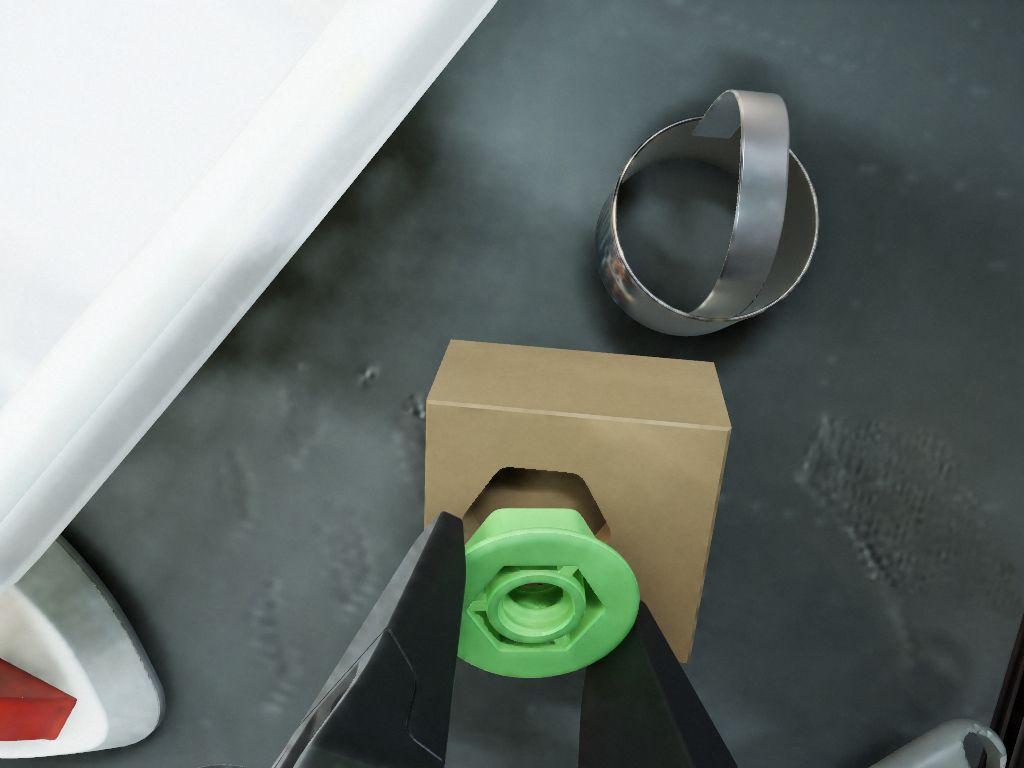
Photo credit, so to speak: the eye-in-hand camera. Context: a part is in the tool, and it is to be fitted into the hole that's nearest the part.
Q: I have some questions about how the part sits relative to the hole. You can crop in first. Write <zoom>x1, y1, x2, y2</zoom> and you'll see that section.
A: <zoom>400, 420, 660, 680</zoom>
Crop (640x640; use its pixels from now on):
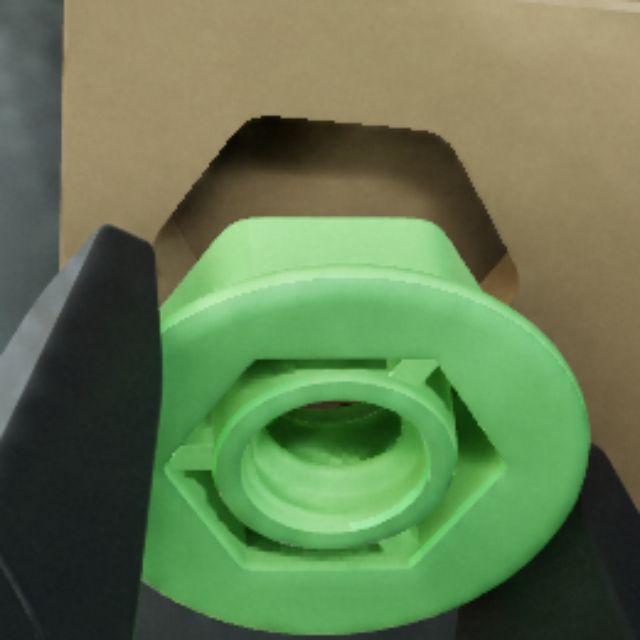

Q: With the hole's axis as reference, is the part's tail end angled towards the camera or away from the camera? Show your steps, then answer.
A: Leading end at [324, 342]
10 mm back along its center line: [333, 446]
If it were straight, that would be at [314, 429]
The difference has a component of 16.1 px away from the camera
At about 11.86 px/mm, that's 16.1 / 11.86 = 1.4 mm
Its tail end leans asin(1.4 / 10) = 8° that way, so its leading end points towards the camera
Final answer: away

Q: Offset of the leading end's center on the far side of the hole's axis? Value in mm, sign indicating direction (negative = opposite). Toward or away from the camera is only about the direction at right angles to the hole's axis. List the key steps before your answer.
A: Leading end at [324, 342], hole at [335, 266]
Gap along the axis ≈ 12.2 mm
Pushed straight in, it lands at [335, 247]
Its miss has a component of 18.5 px towards the camera
Scale that way ≈ 10.93 px/mm
Offset = 18.5 / 10.93 = 1.7 mm
Final answer: -1.7

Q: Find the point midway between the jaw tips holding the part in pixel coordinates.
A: [289, 364]

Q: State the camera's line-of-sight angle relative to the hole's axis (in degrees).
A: 34

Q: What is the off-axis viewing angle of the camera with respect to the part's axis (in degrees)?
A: 44

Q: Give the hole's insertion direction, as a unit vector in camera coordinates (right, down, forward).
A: [0.09, -0.42, 0.90]

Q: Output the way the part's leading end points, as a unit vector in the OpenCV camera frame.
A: [-0.05, -0.55, 0.83]

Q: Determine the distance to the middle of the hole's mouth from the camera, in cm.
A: 17.5 cm
